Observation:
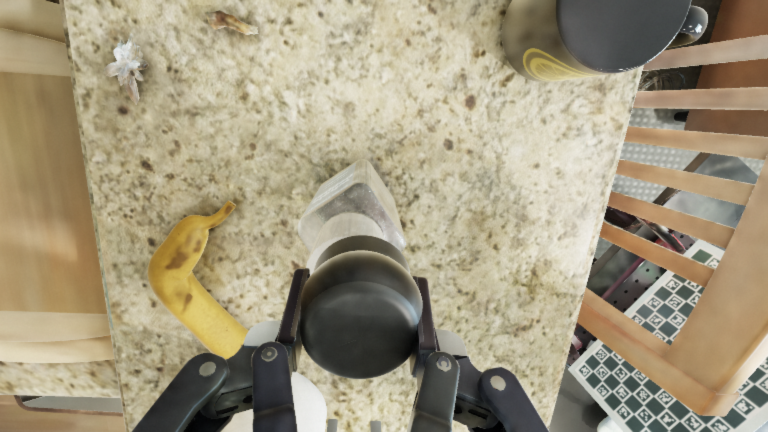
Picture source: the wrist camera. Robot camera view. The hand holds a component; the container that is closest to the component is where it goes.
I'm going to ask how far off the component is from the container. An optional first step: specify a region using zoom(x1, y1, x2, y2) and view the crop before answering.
zoom(280, 160, 490, 370)
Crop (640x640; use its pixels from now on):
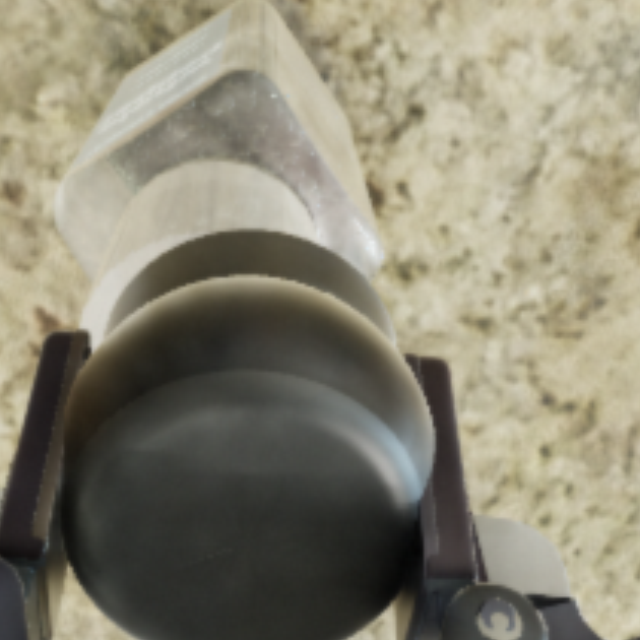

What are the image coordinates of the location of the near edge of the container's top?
[214, 231]

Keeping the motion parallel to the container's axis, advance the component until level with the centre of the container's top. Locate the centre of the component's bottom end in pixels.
[250, 354]

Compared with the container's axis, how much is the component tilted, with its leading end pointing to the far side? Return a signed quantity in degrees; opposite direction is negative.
-5

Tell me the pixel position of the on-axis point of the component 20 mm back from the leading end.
[247, 434]

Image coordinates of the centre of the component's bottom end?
[250, 361]

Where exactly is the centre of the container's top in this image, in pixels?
[205, 352]

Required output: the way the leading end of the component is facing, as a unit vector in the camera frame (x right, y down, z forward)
[-0.04, -0.37, 0.93]

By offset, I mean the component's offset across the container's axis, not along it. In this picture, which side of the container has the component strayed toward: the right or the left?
It has strayed toward the right.

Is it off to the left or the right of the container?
right

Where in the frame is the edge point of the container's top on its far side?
[197, 466]

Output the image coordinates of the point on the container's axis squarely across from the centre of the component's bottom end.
[204, 360]

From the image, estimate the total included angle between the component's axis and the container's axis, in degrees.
5°
